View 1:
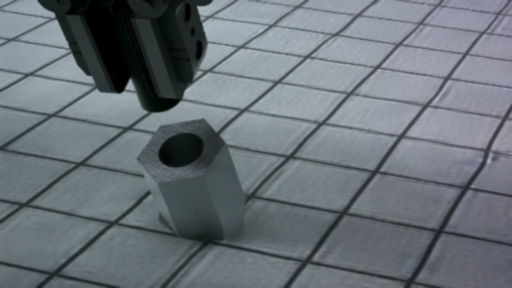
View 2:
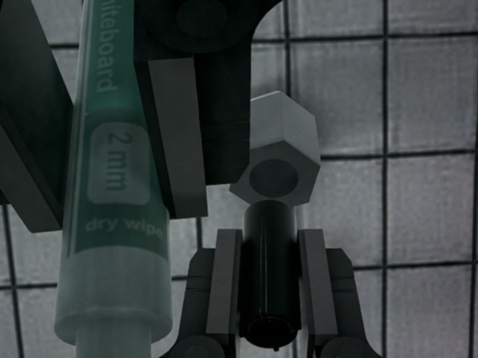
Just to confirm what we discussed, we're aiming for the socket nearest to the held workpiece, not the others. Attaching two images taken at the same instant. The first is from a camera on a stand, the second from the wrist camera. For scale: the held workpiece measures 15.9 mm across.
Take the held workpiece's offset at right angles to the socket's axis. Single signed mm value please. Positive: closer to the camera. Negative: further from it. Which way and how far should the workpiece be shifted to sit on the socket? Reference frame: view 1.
4
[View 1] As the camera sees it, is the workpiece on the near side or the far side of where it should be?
the far side
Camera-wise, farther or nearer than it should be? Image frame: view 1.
Farther
